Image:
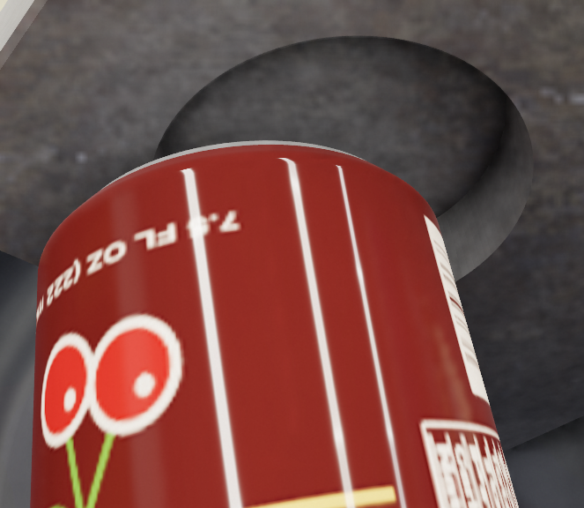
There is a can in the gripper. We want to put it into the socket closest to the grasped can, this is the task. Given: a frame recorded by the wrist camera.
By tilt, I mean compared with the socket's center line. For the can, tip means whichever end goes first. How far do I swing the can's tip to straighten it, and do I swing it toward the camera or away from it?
13.1°, away from the camera

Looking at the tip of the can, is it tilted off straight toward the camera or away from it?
Toward

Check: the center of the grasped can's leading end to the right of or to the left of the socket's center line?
left

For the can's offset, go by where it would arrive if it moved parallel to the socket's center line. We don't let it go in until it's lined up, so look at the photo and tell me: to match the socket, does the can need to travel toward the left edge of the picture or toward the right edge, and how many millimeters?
Toward the right edge, 15.8 mm

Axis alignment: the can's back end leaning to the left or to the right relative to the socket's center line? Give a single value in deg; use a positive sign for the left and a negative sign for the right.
-5.5

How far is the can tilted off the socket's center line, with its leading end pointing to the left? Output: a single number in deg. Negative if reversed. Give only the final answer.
5.5

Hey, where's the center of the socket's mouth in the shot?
[344, 205]

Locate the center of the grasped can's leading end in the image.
[245, 240]

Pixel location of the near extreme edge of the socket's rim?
[347, 35]

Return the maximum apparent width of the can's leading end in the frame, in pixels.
347 px

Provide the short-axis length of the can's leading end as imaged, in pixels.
174 px

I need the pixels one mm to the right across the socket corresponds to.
6.2

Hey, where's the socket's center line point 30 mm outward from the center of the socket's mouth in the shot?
[364, 366]

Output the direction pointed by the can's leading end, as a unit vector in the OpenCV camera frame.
[-0.17, -0.87, 0.46]

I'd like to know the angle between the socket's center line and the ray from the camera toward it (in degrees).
45.3 degrees

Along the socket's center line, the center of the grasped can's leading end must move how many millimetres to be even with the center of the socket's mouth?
6.2 mm

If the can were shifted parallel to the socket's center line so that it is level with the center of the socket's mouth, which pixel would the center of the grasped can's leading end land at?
[245, 212]
